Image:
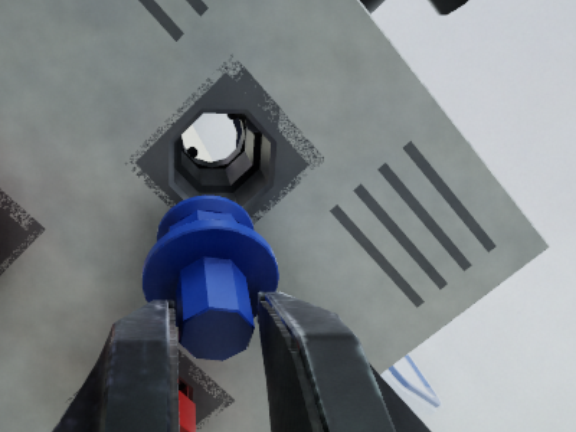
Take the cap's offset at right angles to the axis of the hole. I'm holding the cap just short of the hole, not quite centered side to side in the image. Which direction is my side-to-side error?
Leftward.
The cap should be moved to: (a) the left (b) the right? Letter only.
b
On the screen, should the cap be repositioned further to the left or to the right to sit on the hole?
It should be repositioned further to the right.
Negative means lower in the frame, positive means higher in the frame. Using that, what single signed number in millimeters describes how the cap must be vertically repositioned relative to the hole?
+10.5 mm
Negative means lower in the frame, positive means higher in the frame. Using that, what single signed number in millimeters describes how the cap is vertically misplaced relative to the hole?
-10.5 mm
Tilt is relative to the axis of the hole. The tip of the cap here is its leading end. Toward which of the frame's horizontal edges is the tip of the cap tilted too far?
Toward the top edge
